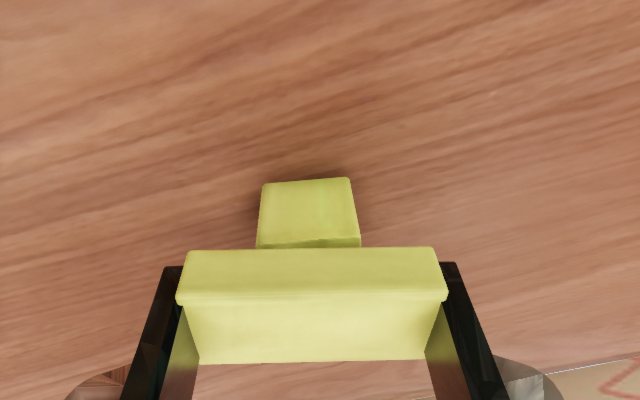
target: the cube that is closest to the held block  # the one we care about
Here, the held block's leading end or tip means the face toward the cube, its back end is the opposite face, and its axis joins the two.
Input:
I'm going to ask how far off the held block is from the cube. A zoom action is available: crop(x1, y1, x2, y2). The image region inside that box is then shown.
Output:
crop(180, 50, 510, 380)
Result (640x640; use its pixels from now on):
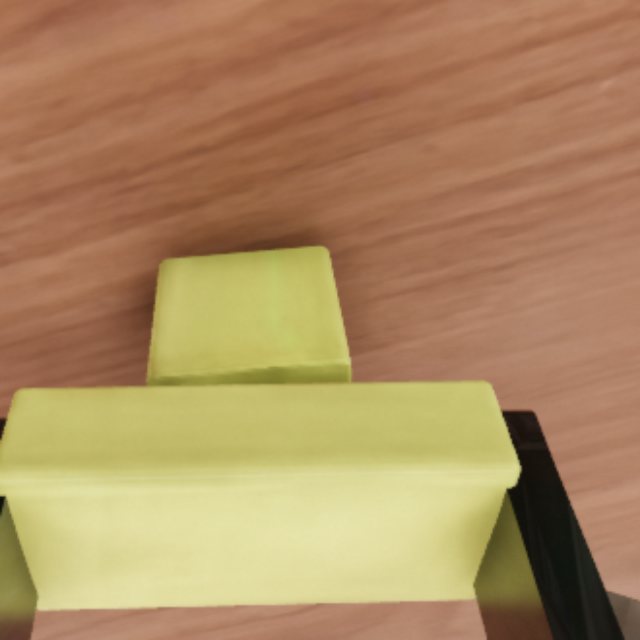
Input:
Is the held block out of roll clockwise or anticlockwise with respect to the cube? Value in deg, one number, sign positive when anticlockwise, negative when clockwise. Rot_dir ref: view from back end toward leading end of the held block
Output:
-5
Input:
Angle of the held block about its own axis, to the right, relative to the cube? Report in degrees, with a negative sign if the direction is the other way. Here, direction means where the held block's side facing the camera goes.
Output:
5
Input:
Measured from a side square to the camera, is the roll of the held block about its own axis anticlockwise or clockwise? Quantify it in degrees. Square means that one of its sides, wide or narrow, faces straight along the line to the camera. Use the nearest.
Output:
1 degree clockwise
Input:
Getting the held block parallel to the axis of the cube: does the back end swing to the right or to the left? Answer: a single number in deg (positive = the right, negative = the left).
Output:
0
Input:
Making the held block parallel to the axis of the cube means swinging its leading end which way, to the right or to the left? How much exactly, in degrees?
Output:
0 degrees
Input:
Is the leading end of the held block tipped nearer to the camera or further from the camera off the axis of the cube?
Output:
nearer
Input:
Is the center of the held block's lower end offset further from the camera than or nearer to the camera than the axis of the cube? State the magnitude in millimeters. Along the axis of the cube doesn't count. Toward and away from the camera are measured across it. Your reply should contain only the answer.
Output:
5.0 mm nearer
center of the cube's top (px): (255, 442)
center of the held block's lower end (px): (255, 453)
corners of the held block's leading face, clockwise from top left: (13, 382), (492, 376), (455, 511), (50, 519)
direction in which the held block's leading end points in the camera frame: [-0.03, -0.64, 0.77]
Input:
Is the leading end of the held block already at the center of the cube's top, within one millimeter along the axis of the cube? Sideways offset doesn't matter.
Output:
no
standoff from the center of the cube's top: 6.6 mm
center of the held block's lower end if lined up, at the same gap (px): (256, 477)
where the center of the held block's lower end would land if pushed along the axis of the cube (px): (253, 418)
